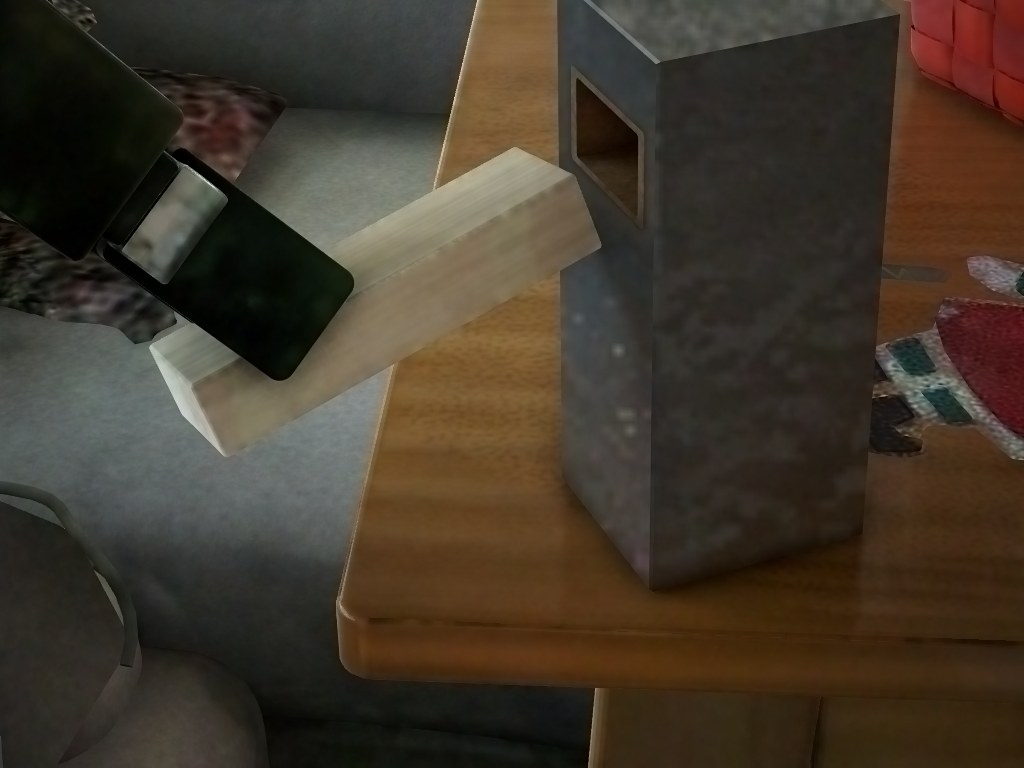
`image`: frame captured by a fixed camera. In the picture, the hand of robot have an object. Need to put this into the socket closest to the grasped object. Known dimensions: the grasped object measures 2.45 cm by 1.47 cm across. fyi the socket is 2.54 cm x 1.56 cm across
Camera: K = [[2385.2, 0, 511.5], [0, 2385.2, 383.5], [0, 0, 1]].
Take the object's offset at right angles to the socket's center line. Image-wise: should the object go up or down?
Up

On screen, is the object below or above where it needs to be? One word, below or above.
below

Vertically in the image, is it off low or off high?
Low

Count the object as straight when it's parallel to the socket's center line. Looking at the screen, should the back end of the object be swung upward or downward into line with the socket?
upward

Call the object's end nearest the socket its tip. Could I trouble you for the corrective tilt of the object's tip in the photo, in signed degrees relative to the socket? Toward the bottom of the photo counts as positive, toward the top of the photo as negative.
+16°

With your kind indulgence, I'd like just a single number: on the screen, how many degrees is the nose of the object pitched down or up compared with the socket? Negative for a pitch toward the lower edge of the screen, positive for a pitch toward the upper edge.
+16°

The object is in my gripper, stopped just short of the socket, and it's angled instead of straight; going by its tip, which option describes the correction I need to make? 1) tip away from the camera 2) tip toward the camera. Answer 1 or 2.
1

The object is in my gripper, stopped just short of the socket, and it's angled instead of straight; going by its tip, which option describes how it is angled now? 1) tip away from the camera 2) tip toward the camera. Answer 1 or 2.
2

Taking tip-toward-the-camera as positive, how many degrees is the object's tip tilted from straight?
2 degrees

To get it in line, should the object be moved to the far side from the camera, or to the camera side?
To the camera side, 8.2 mm.

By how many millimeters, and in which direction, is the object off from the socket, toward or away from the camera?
8.2 mm away from the camera
